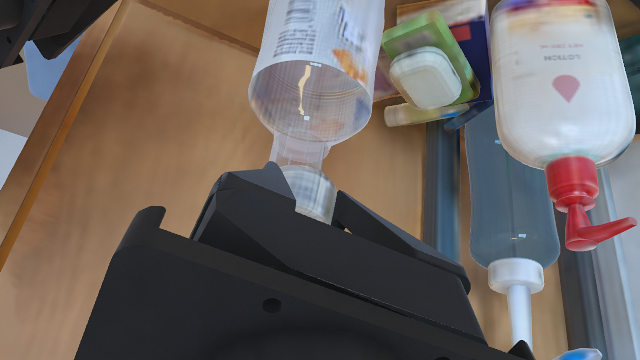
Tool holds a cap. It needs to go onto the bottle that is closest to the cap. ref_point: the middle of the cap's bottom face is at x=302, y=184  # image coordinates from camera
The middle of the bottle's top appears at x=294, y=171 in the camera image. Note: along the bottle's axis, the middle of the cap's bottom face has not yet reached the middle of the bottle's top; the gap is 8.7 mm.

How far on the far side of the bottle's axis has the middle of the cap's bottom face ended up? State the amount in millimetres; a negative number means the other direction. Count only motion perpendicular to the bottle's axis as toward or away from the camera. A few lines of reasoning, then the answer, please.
Leading end at x=302, y=184, bottle at x=294, y=171
Gap along the axis ≈ 8.7 mm
Pushed straight on, it lands at x=305, y=166
Its miss has a component of 7.1 px toward the camera
Scale that way ≈ 1.2 px/mm
Offset = 7.1 / 1.2 = 5.9 mm
So: -5.9
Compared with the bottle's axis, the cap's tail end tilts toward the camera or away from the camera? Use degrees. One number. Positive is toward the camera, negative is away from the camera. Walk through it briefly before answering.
Leading end at x=302, y=184
10 mm back along its center line: x=298, y=203
If it were straight, that would be at x=298, y=205
The difference has a component of 1.0 px toward the camera
At about 1.12 px/mm, that's 1.0 / 1.12 = 0.9 mm
Its tail end leans asin(0.9 / 10) = 5° that way, so its leading end points away from the camera
So: +5
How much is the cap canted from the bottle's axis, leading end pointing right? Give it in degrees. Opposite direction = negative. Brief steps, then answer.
Leading end at x=302, y=184
10 mm back along its center line: x=298, y=203
If it were straight, that would be at x=298, y=205
The difference has a component of 0.9 px left
At about 2.48 px/mm, that's 0.9 / 2.48 = 0.4 mm
Its tail end leans asin(0.4 / 10) = 2° that way, so its leading end points right
So: +2
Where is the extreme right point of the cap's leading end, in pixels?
x=334, y=191
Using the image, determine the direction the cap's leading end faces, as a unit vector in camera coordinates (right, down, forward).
[0.16, -0.80, 0.58]
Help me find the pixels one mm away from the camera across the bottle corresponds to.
1.2
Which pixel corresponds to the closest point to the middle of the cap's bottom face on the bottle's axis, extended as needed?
x=291, y=188
